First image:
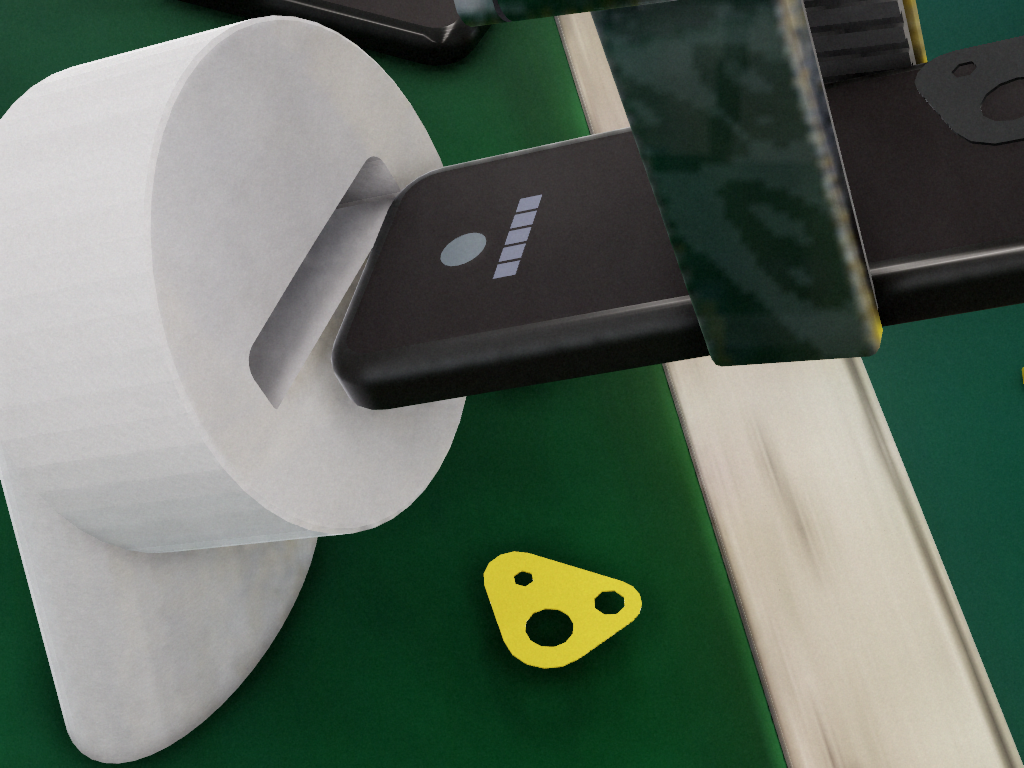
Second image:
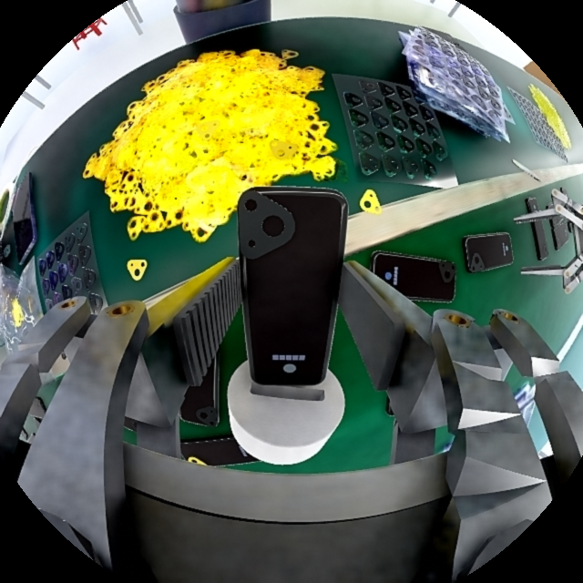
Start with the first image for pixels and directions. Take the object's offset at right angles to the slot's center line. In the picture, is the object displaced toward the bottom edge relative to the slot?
Yes
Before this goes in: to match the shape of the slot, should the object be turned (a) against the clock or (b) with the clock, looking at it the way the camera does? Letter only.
b
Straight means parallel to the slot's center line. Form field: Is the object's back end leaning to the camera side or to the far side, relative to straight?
The back end leans 8° to the far side.
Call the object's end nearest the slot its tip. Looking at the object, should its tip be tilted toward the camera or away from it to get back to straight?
away
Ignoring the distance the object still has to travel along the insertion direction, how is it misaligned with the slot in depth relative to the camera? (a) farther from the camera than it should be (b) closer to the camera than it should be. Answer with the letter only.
a
